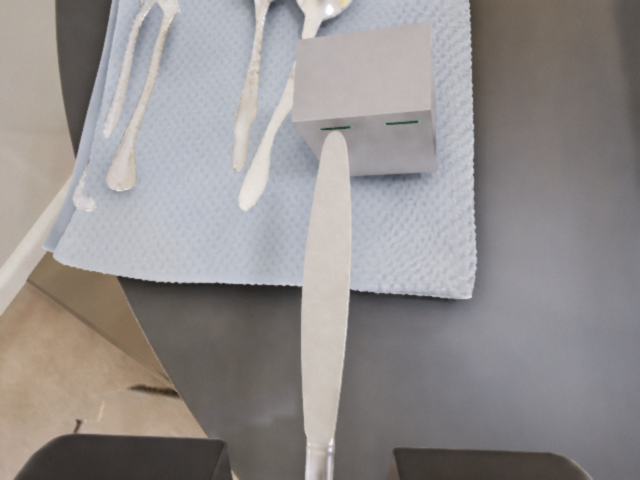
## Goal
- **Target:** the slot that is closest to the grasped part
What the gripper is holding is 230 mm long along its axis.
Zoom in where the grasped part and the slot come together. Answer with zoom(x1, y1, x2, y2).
zoom(260, 90, 400, 230)
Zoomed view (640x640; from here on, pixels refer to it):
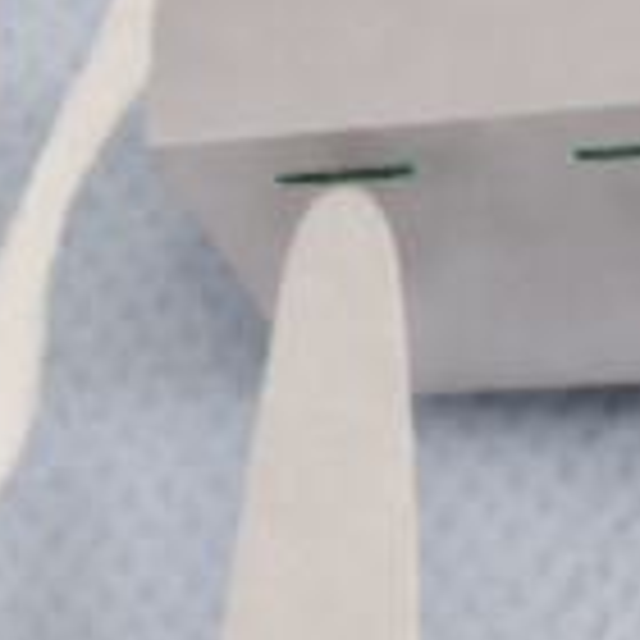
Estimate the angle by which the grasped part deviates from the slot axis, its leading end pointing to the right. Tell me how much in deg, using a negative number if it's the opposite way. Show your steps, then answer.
Leading end at [343, 187]
30 mm back along its center line: [329, 513]
If it were straight, that would be at [328, 516]
The difference has a component of 1.2 px to the right
At about 11.96 px/mm, that's 1.2 / 11.96 = 0.1 mm
Its rear end leans asin(0.1 / 30) = 0° that way
=> 0
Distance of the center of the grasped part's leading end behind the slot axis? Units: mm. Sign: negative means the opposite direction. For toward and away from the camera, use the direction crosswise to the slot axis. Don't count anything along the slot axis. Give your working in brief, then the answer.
Leading end at [343, 187], slot at [345, 176]
Gap along the axis ≈ 4.3 mm
Pushed straight in, it lands at [346, 141]
Its miss has a component of 34.2 px toward the viewer
Scale that way ≈ 5.29 px/mm
Offset = 34.2 / 5.29 = 6.5 mm
=> -6.5
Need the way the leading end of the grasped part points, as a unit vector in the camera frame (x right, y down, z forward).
[0.05, -0.97, 0.25]
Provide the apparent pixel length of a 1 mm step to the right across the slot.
11.1
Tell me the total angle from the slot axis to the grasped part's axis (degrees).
2°
